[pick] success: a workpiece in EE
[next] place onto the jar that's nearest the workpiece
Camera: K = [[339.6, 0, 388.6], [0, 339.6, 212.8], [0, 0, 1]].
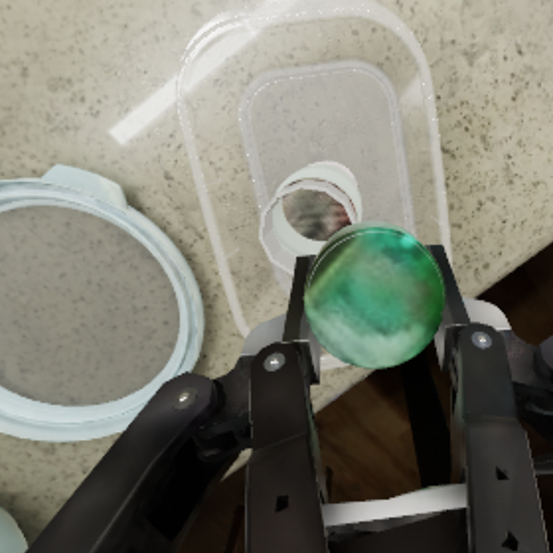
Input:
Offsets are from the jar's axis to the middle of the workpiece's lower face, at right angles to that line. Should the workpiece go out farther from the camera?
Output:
No
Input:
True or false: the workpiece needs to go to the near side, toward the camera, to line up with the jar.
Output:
True
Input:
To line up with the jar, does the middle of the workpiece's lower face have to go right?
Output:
no
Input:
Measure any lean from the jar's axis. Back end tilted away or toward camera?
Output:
toward
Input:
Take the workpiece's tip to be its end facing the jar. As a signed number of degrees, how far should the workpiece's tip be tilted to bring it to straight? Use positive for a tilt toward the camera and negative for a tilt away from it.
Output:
+7.6°
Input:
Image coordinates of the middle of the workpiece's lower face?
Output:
[373, 282]
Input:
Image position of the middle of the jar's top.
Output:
[308, 232]
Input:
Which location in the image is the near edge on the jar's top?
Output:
[314, 185]
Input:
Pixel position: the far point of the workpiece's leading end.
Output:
[363, 342]
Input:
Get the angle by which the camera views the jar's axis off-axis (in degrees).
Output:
17.6 deg
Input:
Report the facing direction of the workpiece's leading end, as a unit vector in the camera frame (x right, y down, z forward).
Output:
[-0.08, -0.08, 0.99]
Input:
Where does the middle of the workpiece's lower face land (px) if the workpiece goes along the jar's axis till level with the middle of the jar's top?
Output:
[371, 262]
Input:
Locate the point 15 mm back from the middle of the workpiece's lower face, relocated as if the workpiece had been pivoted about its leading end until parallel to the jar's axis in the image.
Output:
[376, 304]
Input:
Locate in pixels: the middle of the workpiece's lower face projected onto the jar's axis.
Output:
[299, 248]
